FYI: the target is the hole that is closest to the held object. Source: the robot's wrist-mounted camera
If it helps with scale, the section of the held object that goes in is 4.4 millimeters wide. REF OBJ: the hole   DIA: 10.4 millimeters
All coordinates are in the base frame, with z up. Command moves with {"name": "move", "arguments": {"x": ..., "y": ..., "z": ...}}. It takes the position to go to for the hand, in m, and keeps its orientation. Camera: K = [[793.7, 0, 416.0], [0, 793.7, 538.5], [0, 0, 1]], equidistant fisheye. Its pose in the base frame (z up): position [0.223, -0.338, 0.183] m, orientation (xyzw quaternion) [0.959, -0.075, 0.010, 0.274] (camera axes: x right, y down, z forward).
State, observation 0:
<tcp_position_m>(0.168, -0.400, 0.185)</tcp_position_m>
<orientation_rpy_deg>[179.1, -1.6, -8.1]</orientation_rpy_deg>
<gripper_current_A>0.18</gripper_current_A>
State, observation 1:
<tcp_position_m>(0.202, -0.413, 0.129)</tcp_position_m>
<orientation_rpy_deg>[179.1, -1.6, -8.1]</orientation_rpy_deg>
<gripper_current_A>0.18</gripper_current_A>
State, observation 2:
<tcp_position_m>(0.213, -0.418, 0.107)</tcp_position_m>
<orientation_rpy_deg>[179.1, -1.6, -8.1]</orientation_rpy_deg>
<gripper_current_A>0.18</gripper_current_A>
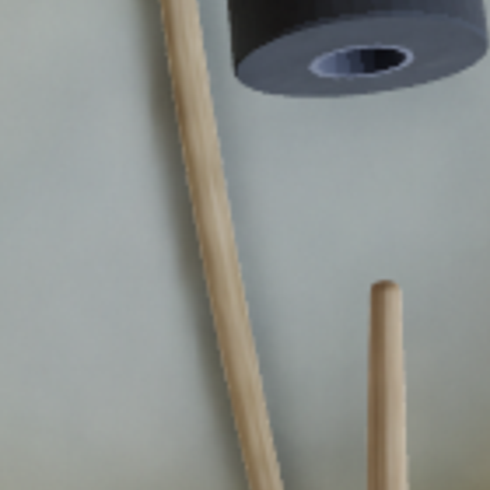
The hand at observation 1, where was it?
(0.202, -0.413, 0.129)
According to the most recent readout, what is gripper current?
0.18 A
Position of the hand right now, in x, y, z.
(0.213, -0.418, 0.107)
